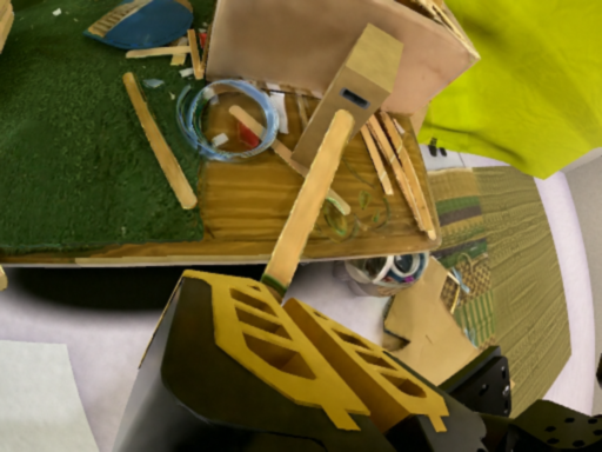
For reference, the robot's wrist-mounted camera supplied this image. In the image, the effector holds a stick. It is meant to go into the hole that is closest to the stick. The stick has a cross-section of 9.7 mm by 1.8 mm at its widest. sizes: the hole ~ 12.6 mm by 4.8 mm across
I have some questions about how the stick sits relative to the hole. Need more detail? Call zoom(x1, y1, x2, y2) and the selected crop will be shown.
zoom(290, 40, 410, 160)
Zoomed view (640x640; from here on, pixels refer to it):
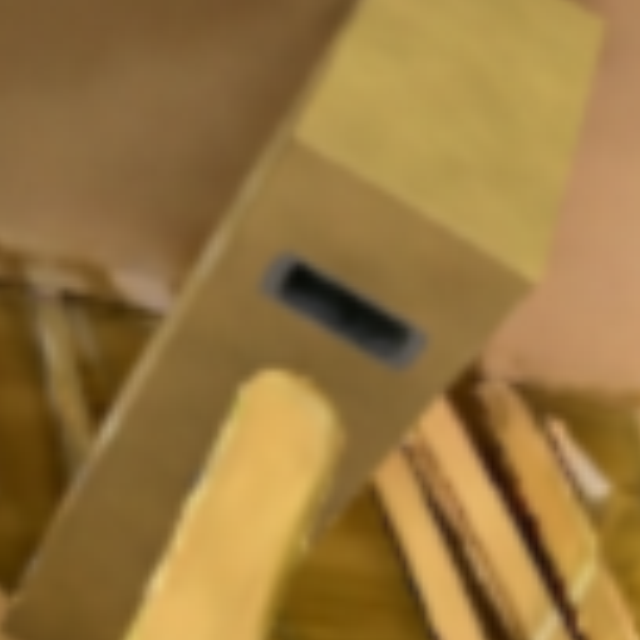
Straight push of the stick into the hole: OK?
No. Swing the stick's back end 6° toward the viewer, pivoting on its leading end. Roll it 9° anticlockwise, as seen from its back end. Shift the stick 4 mm away from the viewer. Then guide it straight in.
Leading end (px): (307, 385)
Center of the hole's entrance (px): (343, 312)
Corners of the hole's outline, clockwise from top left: (294, 260), (415, 331), (390, 363), (272, 294)
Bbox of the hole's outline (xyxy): [272, 260, 415, 363]
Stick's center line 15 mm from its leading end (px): (250, 517)
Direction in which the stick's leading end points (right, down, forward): [0.37, -0.88, 0.31]
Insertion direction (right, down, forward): [0.35, -0.84, 0.41]
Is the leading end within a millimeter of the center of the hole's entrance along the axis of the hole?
No
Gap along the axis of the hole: 16 mm
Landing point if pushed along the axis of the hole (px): (353, 276)
